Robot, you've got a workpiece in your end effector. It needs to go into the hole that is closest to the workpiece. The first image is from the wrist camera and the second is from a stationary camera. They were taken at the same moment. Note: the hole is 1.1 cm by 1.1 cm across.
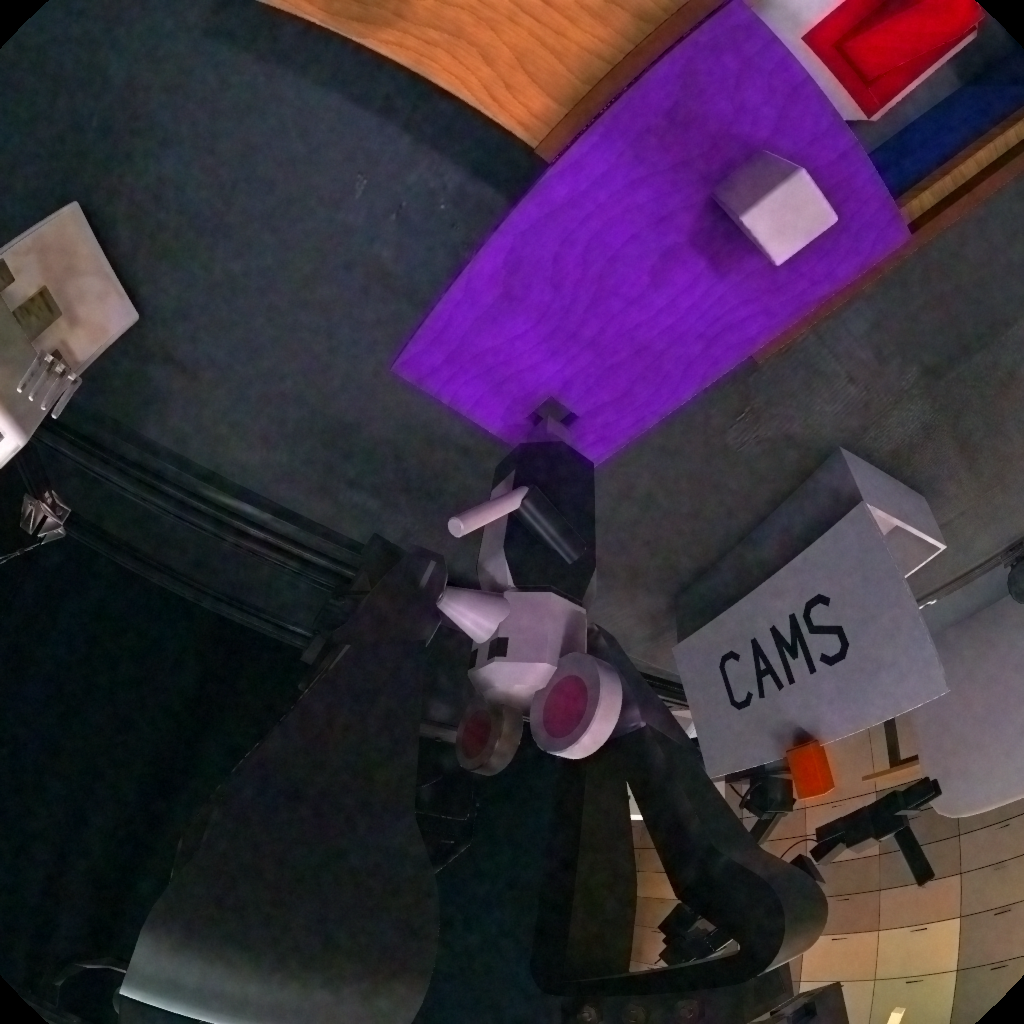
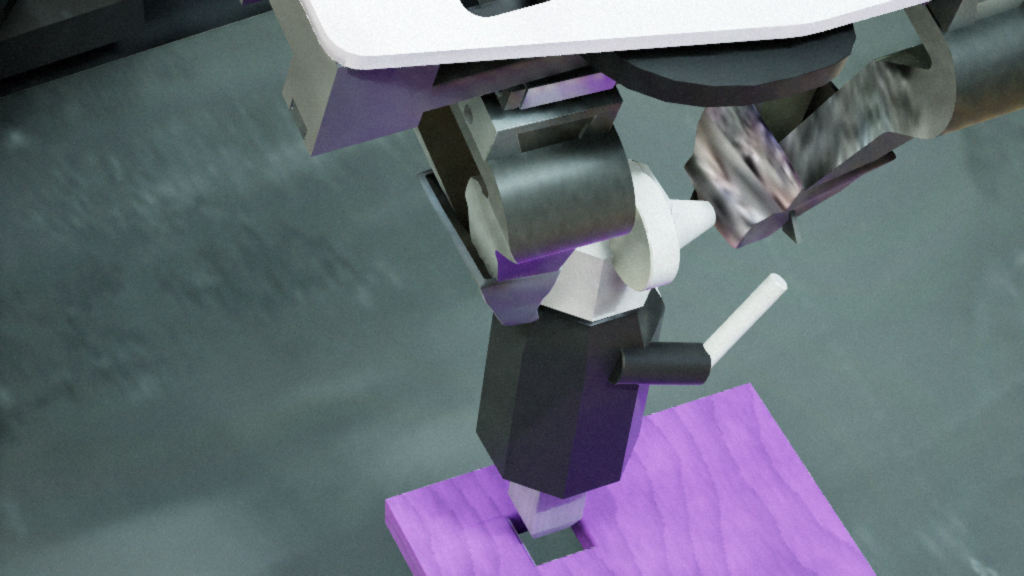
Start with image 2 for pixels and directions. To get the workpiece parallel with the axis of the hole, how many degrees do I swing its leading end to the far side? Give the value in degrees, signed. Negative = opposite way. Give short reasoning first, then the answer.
If it were straight, the workpiece would be seen about 39° from end-on
It's seen about 37° from end-on
Its rear end leans 39 - 37 = 2° to the near side, so its leading end points to the far side
Answer: -2
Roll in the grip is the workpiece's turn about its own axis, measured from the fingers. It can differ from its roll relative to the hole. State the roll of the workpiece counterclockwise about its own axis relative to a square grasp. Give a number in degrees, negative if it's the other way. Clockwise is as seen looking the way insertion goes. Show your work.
Across its leading end, its midline runs from (522, 525) to (563, 512)
Square in the fingers, that would run from (522, 525) to (563, 511)
So it's rolled about 0°
Answer: 0
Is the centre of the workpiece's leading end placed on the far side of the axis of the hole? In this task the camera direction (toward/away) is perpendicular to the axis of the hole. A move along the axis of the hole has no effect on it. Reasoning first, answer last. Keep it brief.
Image 2: leading end at (542, 518), hole at (552, 530)
Image 1: leading end at (550, 426), hole at (551, 418)
Let g be the gap along the axis, d the offset away from image 2's camera, and s the offset to the right in image 2
s ≈ -1.8 mm
In image 2 it looks 1.9 mm out along the axis: 0.63 g + 0.78 d = 1.9
In image 1 it looks -0.2 mm across the axis (right is positive): -0.91 d - 0.43 s = -0.2
Solving: g = 1.7 mm, d = 1.1 mm
Answer: yes
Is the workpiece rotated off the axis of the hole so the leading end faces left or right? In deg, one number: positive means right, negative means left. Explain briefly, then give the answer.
Leading end at (542, 518)
50 mm back along its center line: (574, 336)
If it were straight, that would be at (555, 326)
The difference has a component of 19.9 px right
At about 6.06 px/mm, that's 19.9 / 6.06 = 3.3 mm
Its rear end leans asin(3.3 / 50) = 4° that way, so its leading end points left
Answer: -4
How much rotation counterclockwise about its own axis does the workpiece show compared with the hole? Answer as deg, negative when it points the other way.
2
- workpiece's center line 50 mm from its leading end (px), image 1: (540, 554)
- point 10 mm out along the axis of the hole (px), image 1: (550, 439)
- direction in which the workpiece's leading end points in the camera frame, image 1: [0.11, -0.72, 0.68]
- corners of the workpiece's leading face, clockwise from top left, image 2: (512, 508), (553, 495), (573, 529), (532, 542)
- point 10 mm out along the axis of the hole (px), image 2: (554, 494)
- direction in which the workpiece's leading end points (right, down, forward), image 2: [-0.10, 0.65, 0.75]
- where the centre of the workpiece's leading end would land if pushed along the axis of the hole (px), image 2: (542, 524)
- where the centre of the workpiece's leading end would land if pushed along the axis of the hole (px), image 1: (550, 423)
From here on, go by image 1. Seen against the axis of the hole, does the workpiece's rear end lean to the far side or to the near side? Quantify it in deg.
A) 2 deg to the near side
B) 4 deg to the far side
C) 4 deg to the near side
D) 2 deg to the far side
C
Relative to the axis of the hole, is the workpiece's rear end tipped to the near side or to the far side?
near side
